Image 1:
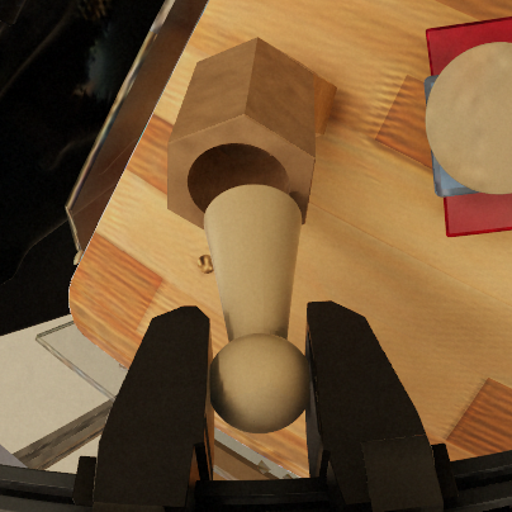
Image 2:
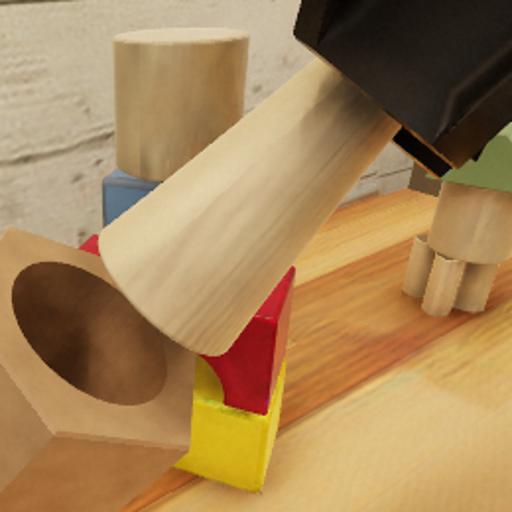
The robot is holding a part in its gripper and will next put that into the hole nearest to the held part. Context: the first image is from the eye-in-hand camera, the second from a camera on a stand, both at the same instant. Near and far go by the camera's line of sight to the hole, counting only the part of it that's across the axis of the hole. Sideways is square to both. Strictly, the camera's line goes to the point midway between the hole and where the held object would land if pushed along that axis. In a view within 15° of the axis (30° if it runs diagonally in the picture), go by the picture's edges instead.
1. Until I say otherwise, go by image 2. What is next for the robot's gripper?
Swing the part's tail end 3° to the left and 6° nearer to the camera, pivoting on its leading end. Shift the part 4.1 mm to the left and 3.8 mm nearer to the camera. Then guide it straight in.
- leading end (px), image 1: [252, 221]
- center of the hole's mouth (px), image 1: [238, 186]
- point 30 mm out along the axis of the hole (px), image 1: [225, 264]
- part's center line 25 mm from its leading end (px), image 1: [255, 294]
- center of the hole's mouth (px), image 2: [93, 327]
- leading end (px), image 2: [163, 289]
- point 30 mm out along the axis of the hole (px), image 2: [227, 169]
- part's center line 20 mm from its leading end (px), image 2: [265, 186]
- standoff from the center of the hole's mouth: 10.3 mm
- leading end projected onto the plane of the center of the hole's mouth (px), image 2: [123, 335]
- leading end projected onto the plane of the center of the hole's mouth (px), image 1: [255, 196]
